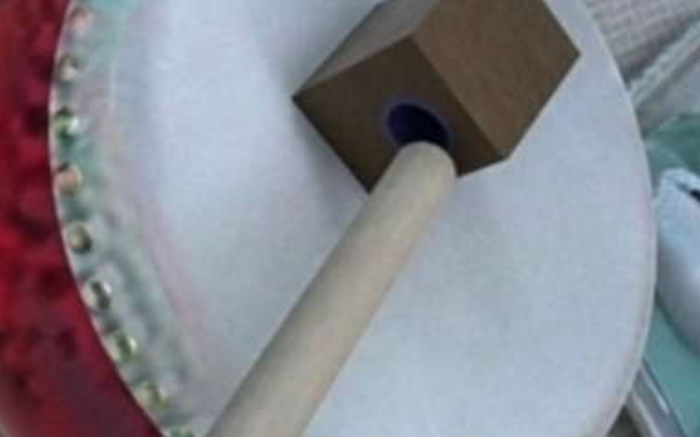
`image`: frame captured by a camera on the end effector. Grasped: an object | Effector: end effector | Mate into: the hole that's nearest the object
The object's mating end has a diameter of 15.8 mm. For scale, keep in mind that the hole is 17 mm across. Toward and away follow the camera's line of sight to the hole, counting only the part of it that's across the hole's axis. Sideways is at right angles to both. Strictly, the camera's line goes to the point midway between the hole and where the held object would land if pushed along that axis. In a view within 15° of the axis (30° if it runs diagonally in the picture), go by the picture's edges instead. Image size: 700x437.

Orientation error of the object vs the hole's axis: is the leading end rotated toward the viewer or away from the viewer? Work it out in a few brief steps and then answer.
If it were straight, the object would be seen about 50° from end-on
It's seen about 43° from end-on
Its rear end leans 50 - 43 = 7° toward the viewer, so its leading end points away from the viewer
Answer: Away
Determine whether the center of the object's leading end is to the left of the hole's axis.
No
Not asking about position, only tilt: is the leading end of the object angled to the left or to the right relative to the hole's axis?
Left
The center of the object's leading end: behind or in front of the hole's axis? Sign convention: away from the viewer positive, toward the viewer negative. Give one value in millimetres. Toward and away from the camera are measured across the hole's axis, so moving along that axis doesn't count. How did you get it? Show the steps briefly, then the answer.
Leading end at (428, 165), hole at (417, 132)
Gap along the axis ≈ 5.1 mm
Pushed straight in, it lands at (438, 152)
Its miss has a component of 3.3 px away from the viewer
Scale that way ≈ 2.67 px/mm
Offset = 3.3 / 2.67 = 1.2 mm
Answer: 1.2
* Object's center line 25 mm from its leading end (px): (389, 226)
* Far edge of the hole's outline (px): (404, 150)
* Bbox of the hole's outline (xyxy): [387, 103, 448, 159]
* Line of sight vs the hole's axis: 49 degrees
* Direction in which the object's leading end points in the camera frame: [0.41, -0.63, 0.66]
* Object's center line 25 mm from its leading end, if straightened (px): (379, 230)
